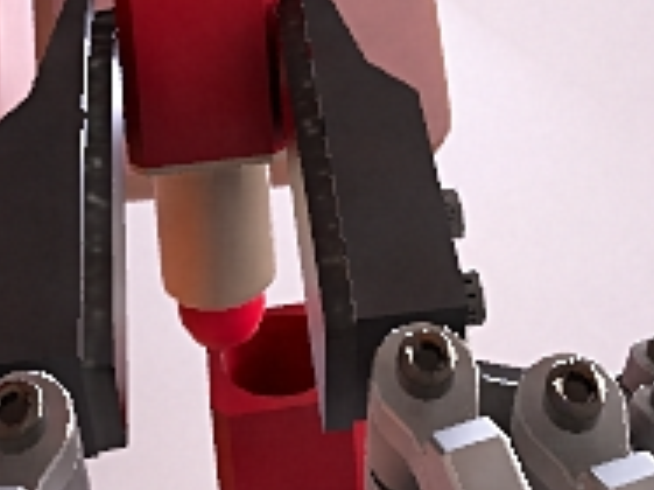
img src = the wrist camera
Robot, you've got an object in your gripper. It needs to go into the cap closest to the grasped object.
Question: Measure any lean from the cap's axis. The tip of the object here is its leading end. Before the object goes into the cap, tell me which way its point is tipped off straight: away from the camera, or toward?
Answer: Toward

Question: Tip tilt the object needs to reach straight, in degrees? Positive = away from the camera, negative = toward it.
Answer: +5°

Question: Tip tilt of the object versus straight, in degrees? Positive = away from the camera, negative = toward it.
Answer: -5°

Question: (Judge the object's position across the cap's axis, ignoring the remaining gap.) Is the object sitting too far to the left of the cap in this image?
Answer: Yes

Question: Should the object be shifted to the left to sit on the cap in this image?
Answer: No
